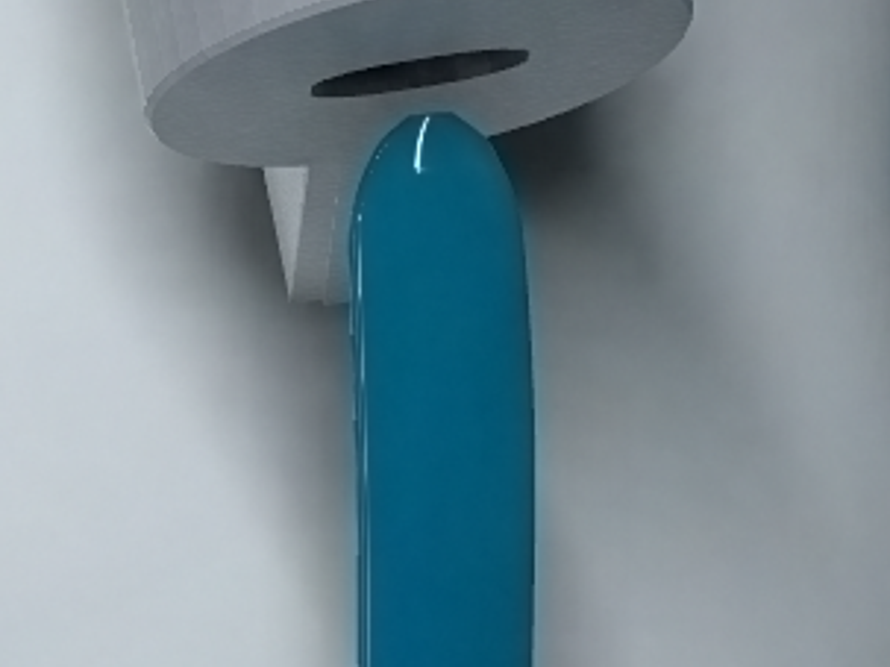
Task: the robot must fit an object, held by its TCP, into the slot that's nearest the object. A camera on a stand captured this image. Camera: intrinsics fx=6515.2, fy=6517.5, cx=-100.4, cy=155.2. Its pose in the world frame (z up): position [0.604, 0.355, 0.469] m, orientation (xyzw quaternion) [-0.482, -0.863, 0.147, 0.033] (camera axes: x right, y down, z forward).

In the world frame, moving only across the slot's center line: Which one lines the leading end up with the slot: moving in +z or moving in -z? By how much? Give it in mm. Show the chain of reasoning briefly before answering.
Move right ≈ -0.3 mm, along [-0.67, 0.74, 0.05]
Move away from the camera ≈ 0.3 mm, along [-0.04, 0.04, -1.00]
z: -0.3 × 0.05 + 0.3 × -1.0 = -0.3 mm
Final answer: -z, 0.3 mm
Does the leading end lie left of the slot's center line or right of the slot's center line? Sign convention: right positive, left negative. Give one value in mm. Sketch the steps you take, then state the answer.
Leading end at (432,114), slot at (420,73)
Gap along the axis ≈ 3.0 mm
Pushed straight in, it lands at (423,71)
Its miss has a component of 4.1 px right
Scale that way ≈ 15.09 px/mm
Offset = 4.1 / 15.09 = 0.3 mm
Final answer: 0.3
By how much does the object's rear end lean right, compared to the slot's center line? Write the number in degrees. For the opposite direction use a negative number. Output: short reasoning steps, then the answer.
Leading end at (432,114)
30 mm back along its center line: (441,559)
If it were straight, that would be at (523,547)
The difference has a component of 84.3 px left
At about 15.21 px/mm, that's 84.3 / 15.21 = 5.5 mm
Its rear end leans asin(5.5 / 30) = 11° that way, so its leading end points right
Final answer: -11
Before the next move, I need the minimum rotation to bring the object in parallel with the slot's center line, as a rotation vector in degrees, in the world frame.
[16, -18, 10]
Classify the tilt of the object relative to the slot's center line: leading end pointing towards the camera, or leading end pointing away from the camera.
towards
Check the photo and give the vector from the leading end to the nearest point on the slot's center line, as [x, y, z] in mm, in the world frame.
[0.2, -0.2, -0.3]
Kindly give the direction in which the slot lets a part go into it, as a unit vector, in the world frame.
[-0.74, -0.67, 0.00]
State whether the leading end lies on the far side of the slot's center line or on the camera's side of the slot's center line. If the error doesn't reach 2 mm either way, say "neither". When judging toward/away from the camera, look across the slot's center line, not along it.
neither
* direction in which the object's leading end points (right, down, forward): [-0.03, -0.99, -0.12]
